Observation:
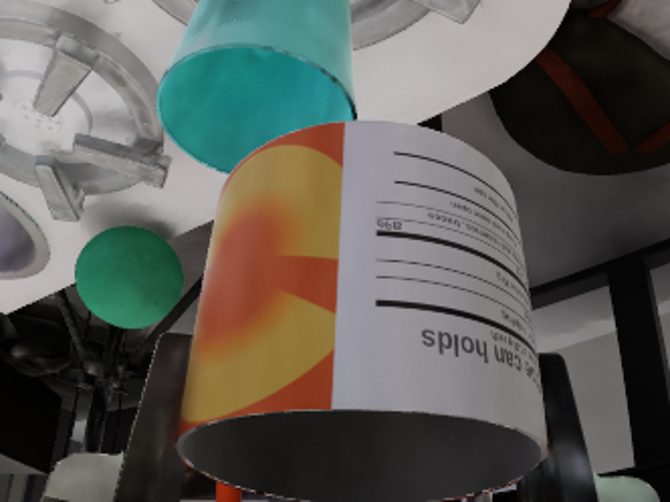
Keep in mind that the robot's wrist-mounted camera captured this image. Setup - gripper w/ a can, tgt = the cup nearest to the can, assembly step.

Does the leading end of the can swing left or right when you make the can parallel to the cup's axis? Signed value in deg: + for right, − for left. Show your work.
Leading end at (366, 222)
50 mm back along its center line: (361, 444)
If it were straight, that would be at (357, 448)
The difference has a component of 2.2 px right
At about 5.5 px/mm, that's 2.2 / 5.5 = 0.4 mm
Its back end leans asin(0.4 / 50) = 0° that way
Answer: 0

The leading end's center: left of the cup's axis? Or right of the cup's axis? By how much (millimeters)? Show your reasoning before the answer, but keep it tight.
Leading end at (366, 222), cup at (254, 120)
Gap along the axis ≈ 23.7 mm
Pushed straight on, it lands at (369, 139)
Its miss has a component of 115.8 px right
Scale that way ≈ 4.2 px/mm
Offset = 115.8 / 4.2 = 27.6 mm
Answer: right, 27.6 mm

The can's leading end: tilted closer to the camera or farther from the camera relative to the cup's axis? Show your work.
If it were straight, the can would be seen about 58° from end-on
It's seen about 54° from end-on
Its back end leans 58 - 54 = 4° closer to the camera, so its leading end points farther from the camera
Answer: farther

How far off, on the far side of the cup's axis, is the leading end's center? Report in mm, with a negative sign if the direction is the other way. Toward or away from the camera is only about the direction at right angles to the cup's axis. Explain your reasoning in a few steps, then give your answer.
Leading end at (366, 222), cup at (254, 120)
Gap along the axis ≈ 23.7 mm
Pushed straight on, it lands at (369, 139)
Its miss has a component of 6.4 px farther from the camera
Scale that way ≈ 2.7 px/mm
Offset = 6.4 / 2.7 = 2.4 mm
Answer: 2.4

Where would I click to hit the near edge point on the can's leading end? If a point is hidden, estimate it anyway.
(389, 117)

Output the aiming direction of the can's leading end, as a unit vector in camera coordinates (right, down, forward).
[0.05, -0.72, 0.69]

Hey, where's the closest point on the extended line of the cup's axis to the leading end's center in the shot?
(240, 203)
